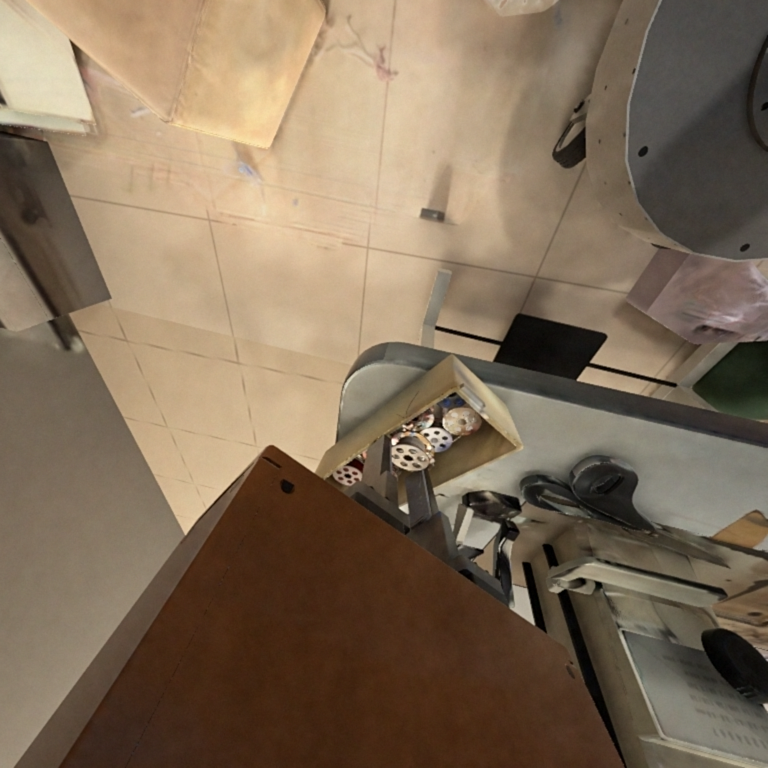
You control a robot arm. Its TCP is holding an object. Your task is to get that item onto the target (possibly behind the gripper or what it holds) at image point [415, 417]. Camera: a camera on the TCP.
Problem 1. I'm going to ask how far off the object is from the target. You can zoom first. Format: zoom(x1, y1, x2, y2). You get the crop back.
zoom(370, 360, 470, 460)
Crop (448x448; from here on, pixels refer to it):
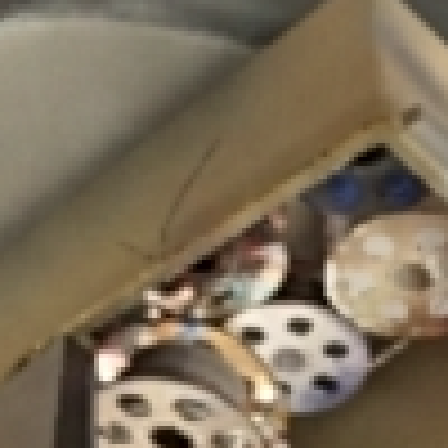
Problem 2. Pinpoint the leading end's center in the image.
(186, 376)
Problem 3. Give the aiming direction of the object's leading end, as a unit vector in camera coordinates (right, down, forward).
[0.27, -0.64, 0.72]
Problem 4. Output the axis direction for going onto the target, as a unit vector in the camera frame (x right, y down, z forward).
[0.16, -0.57, 0.80]
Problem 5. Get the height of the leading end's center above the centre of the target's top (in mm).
23.4
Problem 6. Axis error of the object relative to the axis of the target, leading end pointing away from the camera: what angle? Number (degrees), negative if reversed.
-6
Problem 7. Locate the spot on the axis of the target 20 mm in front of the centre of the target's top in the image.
(192, 349)
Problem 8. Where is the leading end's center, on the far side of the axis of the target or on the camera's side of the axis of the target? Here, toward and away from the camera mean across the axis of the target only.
far side
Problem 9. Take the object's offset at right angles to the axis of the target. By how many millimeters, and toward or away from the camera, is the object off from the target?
2.0 mm away from the camera.
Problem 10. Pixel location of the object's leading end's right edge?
(277, 396)
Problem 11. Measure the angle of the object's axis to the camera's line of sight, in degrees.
53
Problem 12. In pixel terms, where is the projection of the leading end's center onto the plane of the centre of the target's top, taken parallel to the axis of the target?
(197, 266)
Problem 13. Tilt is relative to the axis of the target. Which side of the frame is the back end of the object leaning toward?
Left
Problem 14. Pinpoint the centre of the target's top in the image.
(202, 257)
